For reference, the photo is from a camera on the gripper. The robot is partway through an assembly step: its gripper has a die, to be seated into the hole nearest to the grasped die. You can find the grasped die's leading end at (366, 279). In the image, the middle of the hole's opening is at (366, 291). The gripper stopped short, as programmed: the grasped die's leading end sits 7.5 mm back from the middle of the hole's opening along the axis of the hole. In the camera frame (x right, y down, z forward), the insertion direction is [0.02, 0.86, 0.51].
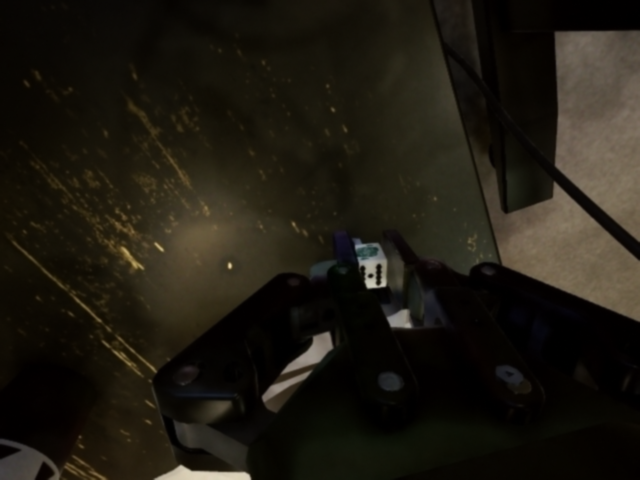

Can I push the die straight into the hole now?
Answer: Not yet. Roll the die 4 degrees clockwise, as seen from its back end. Then guide it straight in.

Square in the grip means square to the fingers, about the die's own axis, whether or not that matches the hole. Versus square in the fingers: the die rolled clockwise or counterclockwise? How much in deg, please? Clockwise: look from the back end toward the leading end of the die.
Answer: 3 degrees counterclockwise

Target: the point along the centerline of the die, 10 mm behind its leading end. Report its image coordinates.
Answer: (367, 262)

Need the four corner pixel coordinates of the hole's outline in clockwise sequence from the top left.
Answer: (347, 281), (380, 280), (387, 301), (351, 303)

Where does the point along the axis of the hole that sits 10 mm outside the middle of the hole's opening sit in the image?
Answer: (367, 275)

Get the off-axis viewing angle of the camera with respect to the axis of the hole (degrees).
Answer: 52

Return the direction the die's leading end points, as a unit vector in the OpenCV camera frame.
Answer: [0.05, 0.86, 0.51]

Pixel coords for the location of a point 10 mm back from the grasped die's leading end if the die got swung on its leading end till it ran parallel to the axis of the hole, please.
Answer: (367, 262)

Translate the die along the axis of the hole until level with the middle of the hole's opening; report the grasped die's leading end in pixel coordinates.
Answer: (366, 291)
